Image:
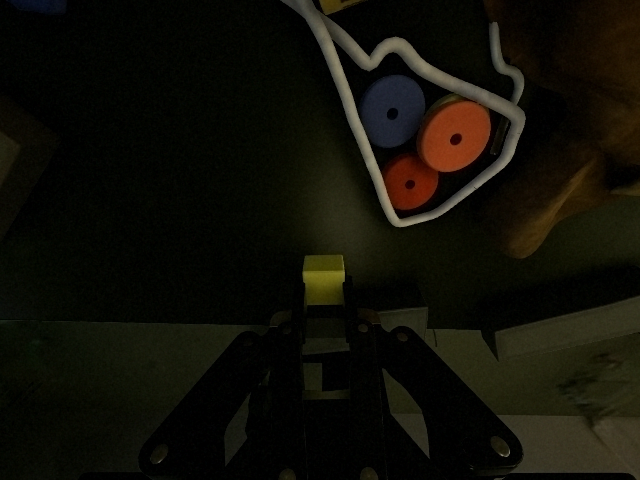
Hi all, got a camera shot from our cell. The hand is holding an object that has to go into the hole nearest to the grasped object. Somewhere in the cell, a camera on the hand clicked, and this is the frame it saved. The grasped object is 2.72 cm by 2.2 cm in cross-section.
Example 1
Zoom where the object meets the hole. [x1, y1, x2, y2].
[290, 230, 390, 330]
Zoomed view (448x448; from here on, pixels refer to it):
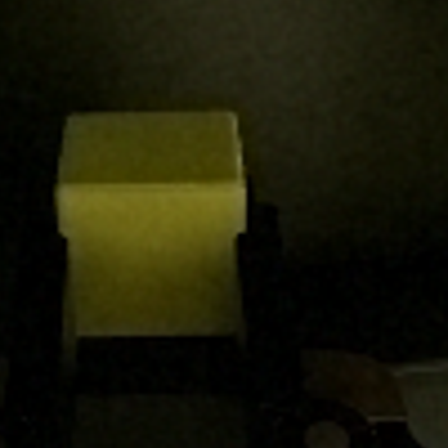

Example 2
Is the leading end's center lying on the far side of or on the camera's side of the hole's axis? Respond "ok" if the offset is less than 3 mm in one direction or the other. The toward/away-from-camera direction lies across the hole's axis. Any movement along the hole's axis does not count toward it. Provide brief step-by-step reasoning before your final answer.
Leading end at [156, 292], hole at [141, 287]
Gap along the axis ≈ 6.7 mm
Pushed straight in, it lands at [157, 322]
Its miss has a component of 35.0 px towards the camera
Scale that way ≈ 4.37 px/mm
Offset = 35.0 / 4.37 = 8.0 mm
Final answer: Camera's side

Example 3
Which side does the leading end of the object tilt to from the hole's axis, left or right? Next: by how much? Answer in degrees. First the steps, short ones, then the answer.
Leading end at [156, 292]
20 mm back along its center line: [151, 189]
If it were straight, that would be at [151, 197]
The difference has a component of 0.5 px right
At about 6.54 px/mm, that's 0.5 / 6.54 = 0.1 mm
Its back end leans asin(0.1 / 20) = 0° that way
Final answer: 0°

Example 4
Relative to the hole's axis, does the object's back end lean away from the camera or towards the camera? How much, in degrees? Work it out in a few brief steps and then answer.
Leading end at [156, 292]
20 mm back along its center line: [151, 189]
If it were straight, that would be at [151, 197]
The difference has a component of 8.4 px away from the camera
At about 4.24 px/mm, that's 8.4 / 4.24 = 2.0 mm
Its back end leans asin(2.0 / 20) = 6° that way, so its leading end points towards the camera
Final answer: 6° away

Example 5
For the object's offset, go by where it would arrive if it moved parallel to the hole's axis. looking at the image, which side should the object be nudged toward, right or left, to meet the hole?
left

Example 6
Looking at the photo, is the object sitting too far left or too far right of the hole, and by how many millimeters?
Too far right, 2.4 mm

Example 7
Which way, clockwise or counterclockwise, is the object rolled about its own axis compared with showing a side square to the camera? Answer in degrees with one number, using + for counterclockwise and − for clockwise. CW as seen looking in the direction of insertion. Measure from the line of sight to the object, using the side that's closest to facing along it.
-2
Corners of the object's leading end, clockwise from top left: [77, 252], [235, 249], [245, 337], [67, 341]
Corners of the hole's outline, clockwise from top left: [64, 243], [220, 240], [227, 337], [54, 340]
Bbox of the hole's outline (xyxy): [54, 240, 227, 340]
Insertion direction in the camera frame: [0.04, 0.85, 0.53]
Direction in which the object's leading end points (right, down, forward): [0.04, 0.89, 0.44]
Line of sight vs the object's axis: 51°
